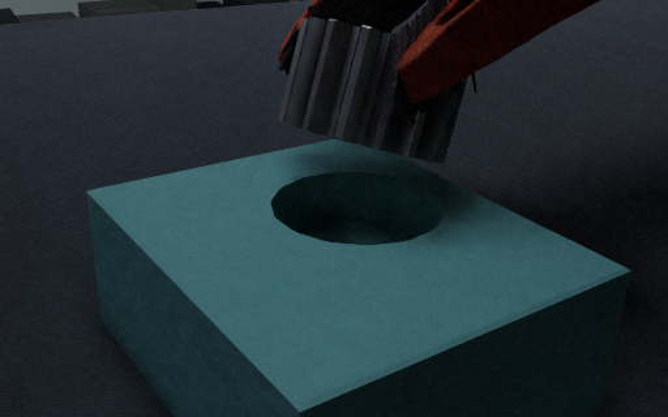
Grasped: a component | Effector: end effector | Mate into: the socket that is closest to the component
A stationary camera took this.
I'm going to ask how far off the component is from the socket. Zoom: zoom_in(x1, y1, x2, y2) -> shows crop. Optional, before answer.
zoom_in(220, 0, 560, 340)
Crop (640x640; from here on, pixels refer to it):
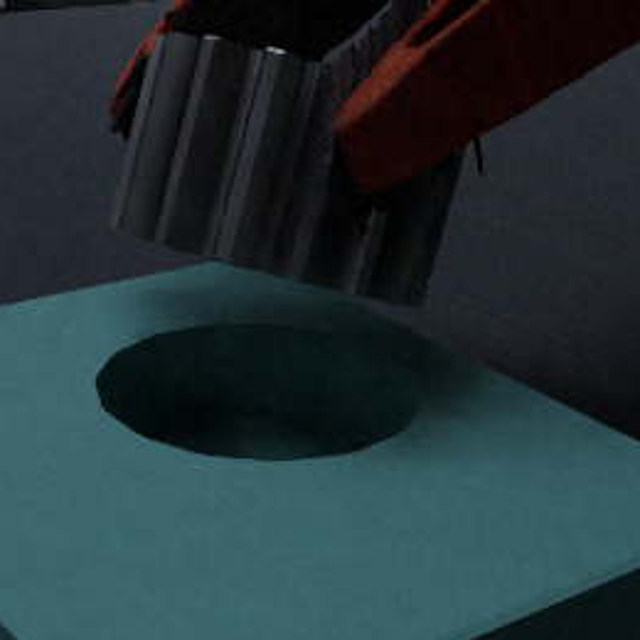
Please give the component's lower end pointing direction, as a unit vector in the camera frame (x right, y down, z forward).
[-0.25, 0.96, 0.13]
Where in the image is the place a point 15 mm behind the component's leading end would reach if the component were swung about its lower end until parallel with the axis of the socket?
[269, 156]
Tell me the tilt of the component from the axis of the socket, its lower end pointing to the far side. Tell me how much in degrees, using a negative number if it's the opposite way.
-18
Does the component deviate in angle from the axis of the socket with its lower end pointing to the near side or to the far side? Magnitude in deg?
18° to the near side
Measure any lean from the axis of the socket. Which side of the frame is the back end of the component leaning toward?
Right
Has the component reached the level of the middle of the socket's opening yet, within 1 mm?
No
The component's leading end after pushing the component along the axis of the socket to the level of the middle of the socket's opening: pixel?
[259, 366]
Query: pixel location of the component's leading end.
[264, 267]
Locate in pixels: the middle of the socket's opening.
[258, 385]
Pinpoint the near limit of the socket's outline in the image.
[255, 460]
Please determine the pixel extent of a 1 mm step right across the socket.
7.6
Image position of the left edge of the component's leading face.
[108, 227]
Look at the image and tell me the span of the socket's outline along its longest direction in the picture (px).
325
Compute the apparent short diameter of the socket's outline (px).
136
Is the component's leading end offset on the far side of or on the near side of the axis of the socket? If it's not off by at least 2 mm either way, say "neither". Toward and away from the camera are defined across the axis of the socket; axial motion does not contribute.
Far side
